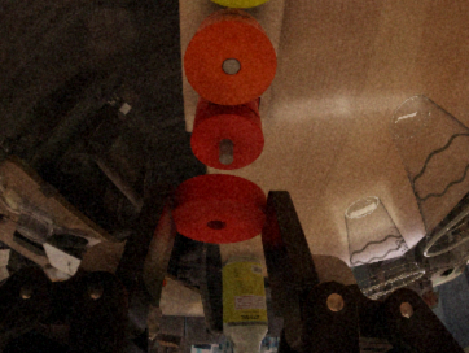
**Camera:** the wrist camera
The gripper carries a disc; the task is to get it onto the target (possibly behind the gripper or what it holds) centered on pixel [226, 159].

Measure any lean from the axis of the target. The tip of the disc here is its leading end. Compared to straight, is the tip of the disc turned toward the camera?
Yes

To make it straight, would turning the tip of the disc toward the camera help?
No

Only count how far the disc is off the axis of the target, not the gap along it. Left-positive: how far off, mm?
2.7 mm
